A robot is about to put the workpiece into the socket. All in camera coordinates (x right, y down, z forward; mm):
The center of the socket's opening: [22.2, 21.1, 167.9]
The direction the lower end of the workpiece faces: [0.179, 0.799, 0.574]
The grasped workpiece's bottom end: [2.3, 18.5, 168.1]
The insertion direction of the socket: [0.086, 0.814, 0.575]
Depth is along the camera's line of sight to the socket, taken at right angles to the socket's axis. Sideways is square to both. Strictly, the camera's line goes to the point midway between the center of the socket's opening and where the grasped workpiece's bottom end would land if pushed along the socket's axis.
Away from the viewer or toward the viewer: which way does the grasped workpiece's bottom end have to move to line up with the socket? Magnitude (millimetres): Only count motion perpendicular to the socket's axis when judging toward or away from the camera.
Toward, 1.2 mm
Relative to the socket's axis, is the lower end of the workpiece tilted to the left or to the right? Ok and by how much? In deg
Right, 5°
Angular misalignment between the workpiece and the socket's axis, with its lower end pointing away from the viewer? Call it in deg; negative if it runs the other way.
1
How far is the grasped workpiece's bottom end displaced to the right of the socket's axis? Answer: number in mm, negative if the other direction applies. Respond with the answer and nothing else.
-19.6
